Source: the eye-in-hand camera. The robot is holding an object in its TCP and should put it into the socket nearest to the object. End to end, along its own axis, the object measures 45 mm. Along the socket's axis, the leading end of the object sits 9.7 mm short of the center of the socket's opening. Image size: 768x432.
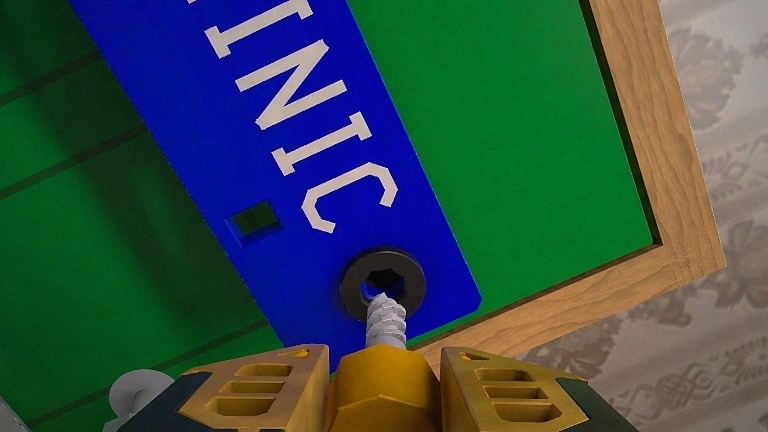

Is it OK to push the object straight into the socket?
No. Tilt the object's rear end 8° right and 6° toward the camera, pivoting on its leading end. Shift the object 0.09 cm away from the camera. Then push it straight in.
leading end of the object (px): [386, 305]
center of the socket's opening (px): [383, 290]
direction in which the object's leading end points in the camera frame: [0.02, -0.54, 0.84]
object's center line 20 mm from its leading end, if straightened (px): [395, 349]
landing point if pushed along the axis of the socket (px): [382, 287]
